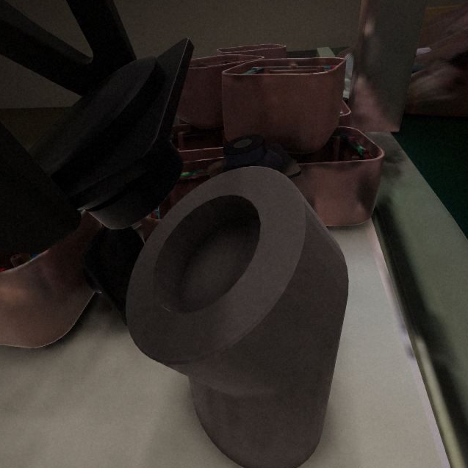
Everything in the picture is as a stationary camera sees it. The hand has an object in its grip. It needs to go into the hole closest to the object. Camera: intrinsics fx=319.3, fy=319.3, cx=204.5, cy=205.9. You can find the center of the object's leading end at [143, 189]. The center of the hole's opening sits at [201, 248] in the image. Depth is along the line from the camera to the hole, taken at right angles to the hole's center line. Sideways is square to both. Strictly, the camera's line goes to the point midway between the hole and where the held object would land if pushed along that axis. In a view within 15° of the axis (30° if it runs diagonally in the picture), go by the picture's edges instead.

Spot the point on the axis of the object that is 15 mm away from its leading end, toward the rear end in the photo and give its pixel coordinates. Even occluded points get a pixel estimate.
[103, 149]

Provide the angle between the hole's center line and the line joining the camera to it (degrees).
53.6°

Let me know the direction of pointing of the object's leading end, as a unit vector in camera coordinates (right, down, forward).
[0.55, 0.62, 0.56]

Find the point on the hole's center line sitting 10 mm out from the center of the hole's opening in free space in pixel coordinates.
[181, 231]

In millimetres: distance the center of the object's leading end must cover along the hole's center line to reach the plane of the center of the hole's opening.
29.3 mm

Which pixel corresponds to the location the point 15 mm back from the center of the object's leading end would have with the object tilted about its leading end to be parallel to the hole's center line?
[100, 151]

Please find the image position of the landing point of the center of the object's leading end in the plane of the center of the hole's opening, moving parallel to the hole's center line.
[208, 245]

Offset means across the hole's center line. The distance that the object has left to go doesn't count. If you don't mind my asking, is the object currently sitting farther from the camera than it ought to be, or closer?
closer

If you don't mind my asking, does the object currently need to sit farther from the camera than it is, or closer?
farther

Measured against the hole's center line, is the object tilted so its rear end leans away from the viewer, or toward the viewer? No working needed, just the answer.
toward

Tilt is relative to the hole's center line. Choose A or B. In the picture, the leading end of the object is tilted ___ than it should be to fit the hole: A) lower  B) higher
A

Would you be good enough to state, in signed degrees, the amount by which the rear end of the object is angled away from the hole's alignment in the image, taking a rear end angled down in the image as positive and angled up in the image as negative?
-3.3°

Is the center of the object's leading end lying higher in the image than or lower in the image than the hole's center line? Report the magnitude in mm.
higher, 2.1 mm
